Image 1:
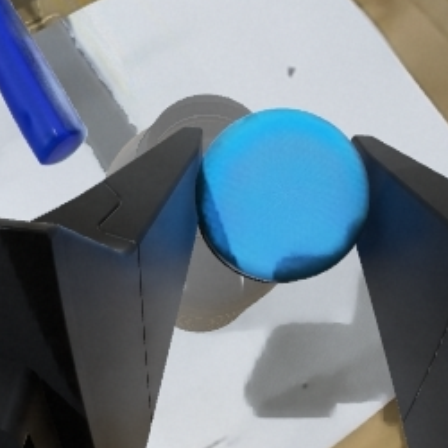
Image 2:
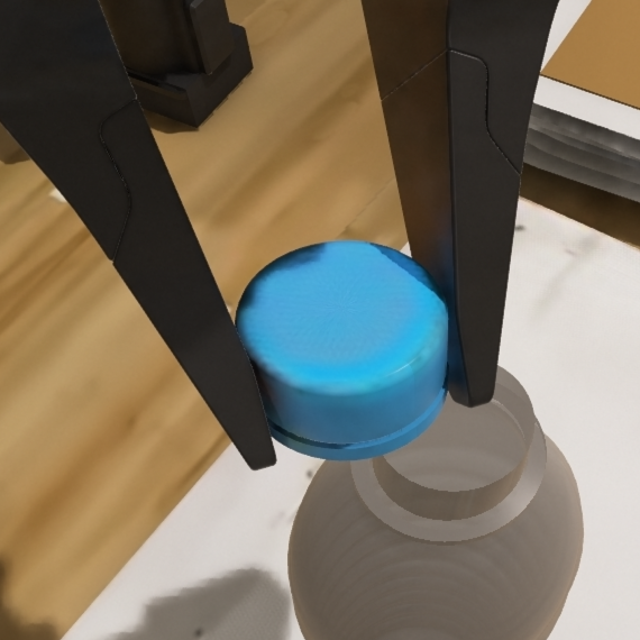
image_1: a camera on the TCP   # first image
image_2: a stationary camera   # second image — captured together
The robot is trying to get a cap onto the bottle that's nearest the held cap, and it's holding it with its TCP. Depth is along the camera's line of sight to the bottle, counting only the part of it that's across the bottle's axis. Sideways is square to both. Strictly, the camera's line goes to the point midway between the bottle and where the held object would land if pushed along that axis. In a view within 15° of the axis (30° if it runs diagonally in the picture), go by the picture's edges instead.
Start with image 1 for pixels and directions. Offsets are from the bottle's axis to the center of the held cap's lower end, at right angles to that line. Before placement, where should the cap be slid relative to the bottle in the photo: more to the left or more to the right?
It should be slid more to the left.
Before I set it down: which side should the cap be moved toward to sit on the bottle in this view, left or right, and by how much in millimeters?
Left, 16.9 millimeters
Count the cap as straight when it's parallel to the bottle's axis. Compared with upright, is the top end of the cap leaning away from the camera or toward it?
toward
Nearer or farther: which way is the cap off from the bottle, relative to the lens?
Nearer
